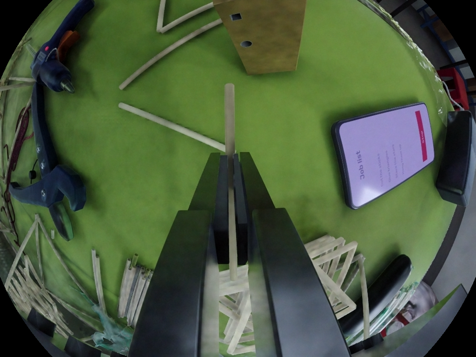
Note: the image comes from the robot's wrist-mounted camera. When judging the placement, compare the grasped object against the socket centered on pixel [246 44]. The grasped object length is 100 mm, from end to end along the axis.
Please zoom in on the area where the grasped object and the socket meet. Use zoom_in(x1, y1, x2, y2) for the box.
zoom_in(110, 0, 300, 190)
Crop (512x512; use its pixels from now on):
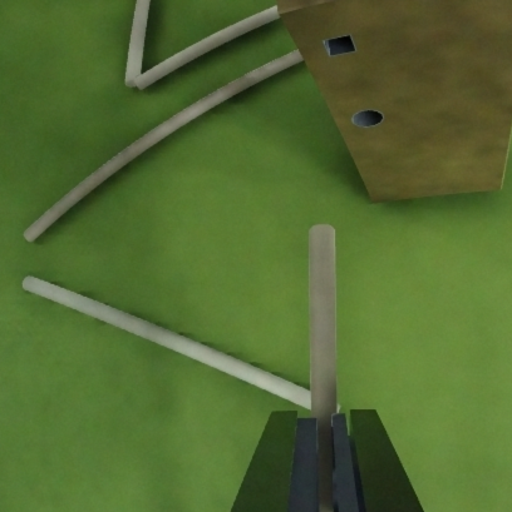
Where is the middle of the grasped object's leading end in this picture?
[321, 227]
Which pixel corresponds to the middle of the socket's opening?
[367, 118]
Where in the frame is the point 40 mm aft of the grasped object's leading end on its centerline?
[325, 470]
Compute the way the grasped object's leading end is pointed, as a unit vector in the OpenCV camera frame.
[-0.01, -0.98, -0.19]
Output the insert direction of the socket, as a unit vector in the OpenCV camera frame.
[-0.10, -0.99, -0.13]
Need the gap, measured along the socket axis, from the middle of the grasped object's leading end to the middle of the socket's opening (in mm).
26 mm
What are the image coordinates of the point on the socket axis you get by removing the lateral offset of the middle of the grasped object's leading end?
[384, 233]
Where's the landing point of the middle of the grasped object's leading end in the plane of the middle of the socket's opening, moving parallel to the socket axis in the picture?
[309, 107]
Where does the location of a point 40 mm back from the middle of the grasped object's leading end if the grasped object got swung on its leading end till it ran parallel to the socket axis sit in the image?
[346, 471]
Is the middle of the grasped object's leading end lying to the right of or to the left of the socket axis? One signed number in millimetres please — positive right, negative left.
-10
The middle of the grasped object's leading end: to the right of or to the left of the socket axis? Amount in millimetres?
Left, 10 mm
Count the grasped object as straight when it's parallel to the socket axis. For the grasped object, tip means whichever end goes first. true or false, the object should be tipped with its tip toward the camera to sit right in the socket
false
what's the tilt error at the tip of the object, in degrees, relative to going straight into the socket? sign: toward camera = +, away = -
+3.0°
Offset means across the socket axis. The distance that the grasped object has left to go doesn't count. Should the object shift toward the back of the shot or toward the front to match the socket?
Toward the back
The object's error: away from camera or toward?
Toward the camera.
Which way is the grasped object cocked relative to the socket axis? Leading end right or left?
Right
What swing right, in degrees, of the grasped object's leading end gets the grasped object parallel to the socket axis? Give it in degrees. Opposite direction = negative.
-5.0
